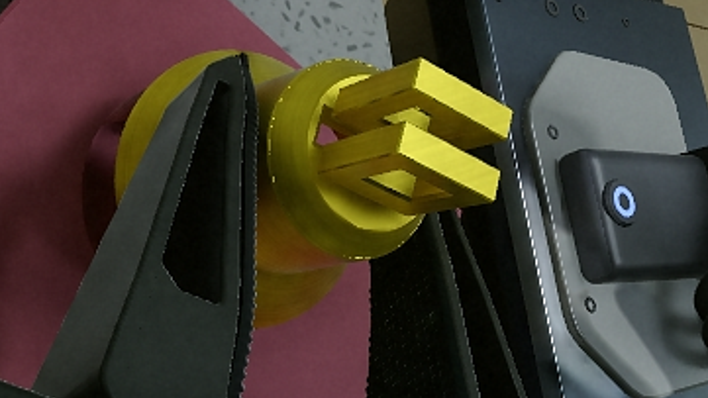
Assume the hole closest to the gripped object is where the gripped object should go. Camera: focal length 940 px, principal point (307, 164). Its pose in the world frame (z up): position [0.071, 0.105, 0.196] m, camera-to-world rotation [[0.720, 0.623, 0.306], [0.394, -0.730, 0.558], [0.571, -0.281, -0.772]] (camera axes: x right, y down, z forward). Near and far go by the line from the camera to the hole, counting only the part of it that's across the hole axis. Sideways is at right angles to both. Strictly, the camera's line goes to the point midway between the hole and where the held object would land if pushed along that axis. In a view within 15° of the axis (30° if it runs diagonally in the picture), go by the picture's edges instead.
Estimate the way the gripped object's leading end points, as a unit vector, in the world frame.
[-0.04, 0.15, -0.99]

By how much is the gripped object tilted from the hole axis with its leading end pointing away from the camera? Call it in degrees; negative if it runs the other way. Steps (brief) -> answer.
Leading end at (247, 186)
50 mm back along its center line: (410, 143)
If it were straight, that would be at (421, 99)
The difference has a component of 26.2 px towards the camera
At about 4.66 px/mm, that's 26.2 / 4.66 = 5.6 mm
Its back end leans asin(5.6 / 50) = 6° that way, so its leading end points away from the camera
Final answer: 6

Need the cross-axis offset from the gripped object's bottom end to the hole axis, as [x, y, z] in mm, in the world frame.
[0.3, 0.9, 0.0]

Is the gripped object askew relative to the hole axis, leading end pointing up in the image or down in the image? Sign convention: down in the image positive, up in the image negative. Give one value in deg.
-6

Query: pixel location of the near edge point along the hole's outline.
(98, 261)

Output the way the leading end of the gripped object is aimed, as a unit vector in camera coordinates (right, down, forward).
[-0.53, 0.15, 0.83]

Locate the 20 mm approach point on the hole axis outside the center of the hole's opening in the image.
(258, 180)

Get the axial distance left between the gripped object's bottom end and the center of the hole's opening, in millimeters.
17.2 mm

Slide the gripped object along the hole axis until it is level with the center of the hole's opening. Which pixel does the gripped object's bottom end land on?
(204, 208)

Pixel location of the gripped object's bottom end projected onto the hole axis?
(251, 184)
